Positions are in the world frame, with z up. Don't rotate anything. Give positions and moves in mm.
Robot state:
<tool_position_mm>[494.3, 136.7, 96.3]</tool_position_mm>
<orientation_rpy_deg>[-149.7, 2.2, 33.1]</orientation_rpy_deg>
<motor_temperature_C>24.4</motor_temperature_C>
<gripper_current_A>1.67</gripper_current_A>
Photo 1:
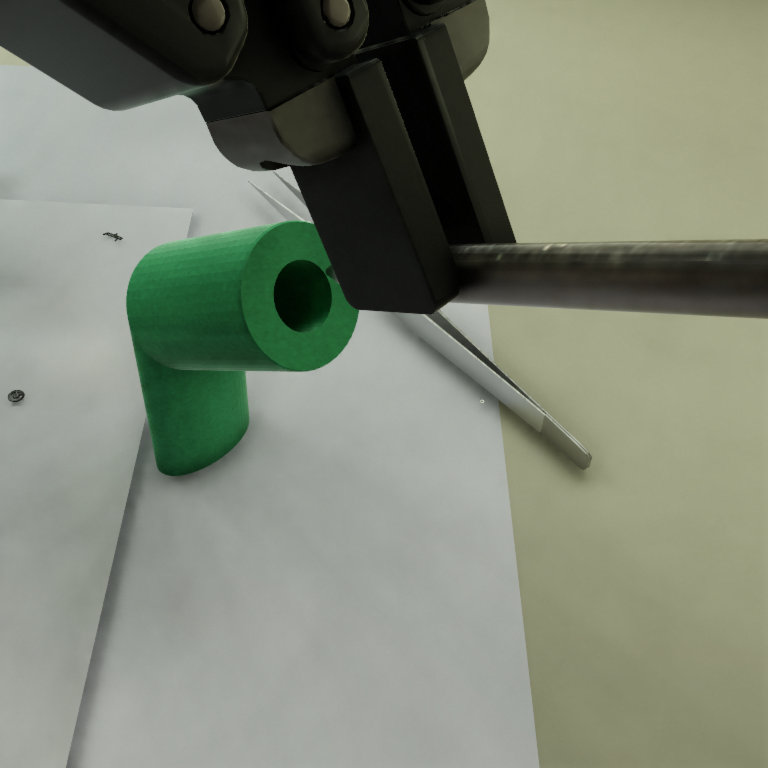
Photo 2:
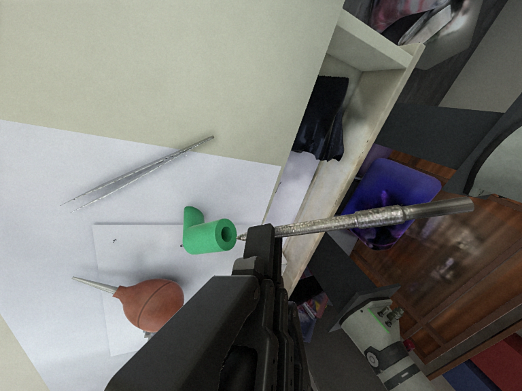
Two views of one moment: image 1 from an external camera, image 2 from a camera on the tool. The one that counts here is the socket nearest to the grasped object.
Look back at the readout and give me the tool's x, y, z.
[494.3, 136.7, 96.3]
